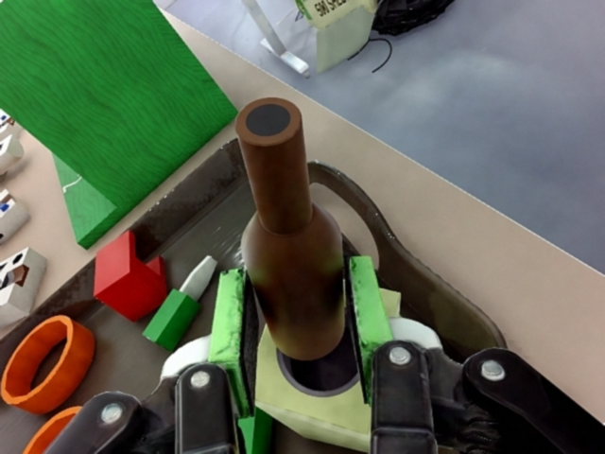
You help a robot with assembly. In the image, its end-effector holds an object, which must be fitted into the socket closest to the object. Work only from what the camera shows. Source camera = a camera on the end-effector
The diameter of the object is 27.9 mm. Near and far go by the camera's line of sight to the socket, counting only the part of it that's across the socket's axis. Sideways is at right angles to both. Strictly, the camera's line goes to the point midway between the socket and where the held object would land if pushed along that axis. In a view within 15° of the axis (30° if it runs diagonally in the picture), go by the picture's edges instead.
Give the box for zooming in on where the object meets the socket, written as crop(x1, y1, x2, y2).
crop(130, 110, 450, 430)
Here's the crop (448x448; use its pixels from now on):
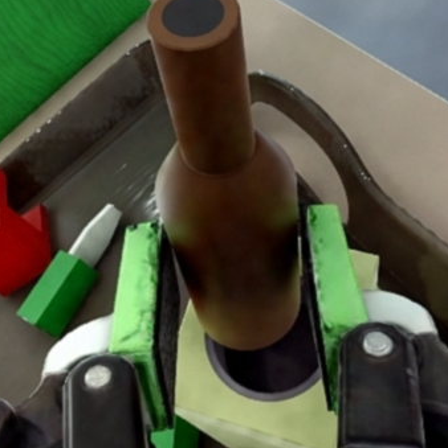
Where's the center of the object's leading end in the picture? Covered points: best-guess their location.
[247, 299]
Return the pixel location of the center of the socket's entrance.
[269, 332]
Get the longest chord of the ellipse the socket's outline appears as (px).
118 px
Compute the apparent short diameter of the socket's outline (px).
115 px
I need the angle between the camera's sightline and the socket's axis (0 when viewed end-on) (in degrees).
15°
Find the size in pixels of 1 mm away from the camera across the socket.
3.7
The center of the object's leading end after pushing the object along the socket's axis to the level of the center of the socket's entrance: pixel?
[250, 305]
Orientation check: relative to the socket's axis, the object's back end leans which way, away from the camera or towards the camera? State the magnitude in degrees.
away, 4°
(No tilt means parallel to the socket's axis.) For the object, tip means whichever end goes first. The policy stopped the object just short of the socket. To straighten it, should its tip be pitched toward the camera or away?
Its tip should be pitched away from the camera.
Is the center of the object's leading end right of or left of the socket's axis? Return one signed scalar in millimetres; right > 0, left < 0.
-1.7
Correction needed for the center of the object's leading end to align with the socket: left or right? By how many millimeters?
right, 1.7 mm
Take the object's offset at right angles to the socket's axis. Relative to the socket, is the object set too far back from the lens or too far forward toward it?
Too far back from the lens, 9.0 mm.
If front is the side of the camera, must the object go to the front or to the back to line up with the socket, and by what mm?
To the front, 9.0 mm.
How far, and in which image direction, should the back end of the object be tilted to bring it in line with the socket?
6° to the left
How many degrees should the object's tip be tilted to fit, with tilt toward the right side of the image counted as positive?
6°
